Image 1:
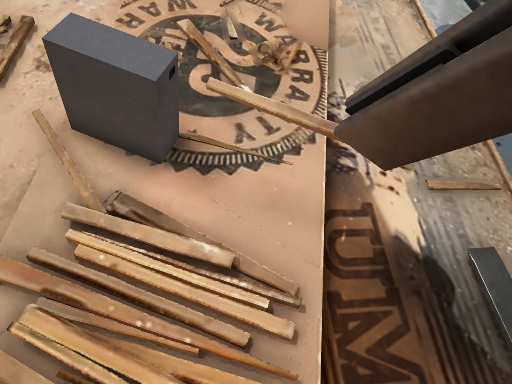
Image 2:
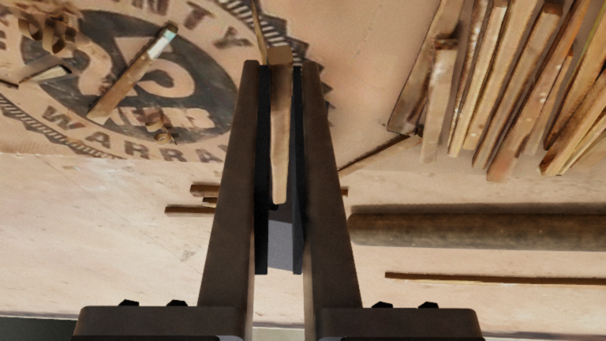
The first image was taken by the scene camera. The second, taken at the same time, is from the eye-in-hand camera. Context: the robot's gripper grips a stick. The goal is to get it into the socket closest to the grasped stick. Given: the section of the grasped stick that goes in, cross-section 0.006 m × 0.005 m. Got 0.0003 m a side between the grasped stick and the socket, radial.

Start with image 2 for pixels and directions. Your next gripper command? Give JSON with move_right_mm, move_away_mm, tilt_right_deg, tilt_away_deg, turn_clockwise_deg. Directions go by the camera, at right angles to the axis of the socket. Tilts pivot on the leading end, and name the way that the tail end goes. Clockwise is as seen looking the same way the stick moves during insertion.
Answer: {"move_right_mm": -3.2, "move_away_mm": 7.6, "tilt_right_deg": -1, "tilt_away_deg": 1, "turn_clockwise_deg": 20}
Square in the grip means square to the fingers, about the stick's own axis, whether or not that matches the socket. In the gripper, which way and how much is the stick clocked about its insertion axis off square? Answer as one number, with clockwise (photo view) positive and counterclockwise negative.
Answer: -9.3°
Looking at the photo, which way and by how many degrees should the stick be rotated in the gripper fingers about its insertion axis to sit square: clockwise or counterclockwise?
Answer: clockwise, 9.3°
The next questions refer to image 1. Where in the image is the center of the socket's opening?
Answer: (172, 72)
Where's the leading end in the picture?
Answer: (208, 83)
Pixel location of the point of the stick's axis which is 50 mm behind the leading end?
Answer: (311, 121)
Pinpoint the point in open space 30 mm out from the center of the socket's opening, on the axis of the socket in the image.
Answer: (230, 94)
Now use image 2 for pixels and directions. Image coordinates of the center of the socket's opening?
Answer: (270, 203)
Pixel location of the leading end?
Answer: (278, 198)
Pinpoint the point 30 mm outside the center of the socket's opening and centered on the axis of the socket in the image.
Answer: (269, 169)
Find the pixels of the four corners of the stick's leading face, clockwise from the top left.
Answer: (271, 194), (284, 192), (286, 202), (273, 204)
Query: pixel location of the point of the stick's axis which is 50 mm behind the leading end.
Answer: (279, 132)
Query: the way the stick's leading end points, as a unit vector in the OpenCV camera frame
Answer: [-0.03, 0.46, 0.89]
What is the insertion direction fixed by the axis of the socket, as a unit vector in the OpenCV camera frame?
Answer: [-0.02, 0.47, 0.88]
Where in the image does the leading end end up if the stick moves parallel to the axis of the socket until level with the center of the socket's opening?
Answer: (279, 220)
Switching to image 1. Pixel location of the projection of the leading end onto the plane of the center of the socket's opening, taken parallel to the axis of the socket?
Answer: (167, 67)
